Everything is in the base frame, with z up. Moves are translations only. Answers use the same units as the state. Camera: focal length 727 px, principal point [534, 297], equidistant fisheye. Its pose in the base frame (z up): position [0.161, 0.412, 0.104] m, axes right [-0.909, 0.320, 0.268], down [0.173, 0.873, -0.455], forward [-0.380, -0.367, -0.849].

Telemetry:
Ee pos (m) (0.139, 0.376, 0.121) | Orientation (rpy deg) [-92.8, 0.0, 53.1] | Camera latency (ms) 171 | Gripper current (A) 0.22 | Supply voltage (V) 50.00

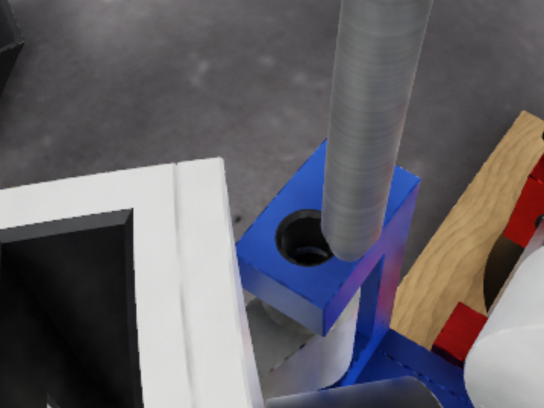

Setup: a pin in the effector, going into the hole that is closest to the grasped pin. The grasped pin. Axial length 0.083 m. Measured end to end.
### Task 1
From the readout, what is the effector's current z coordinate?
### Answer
0.121 m
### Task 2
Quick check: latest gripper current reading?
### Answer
0.22 A
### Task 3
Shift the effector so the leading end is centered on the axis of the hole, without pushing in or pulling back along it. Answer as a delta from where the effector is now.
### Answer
(0.003, -0.009, 0.000)
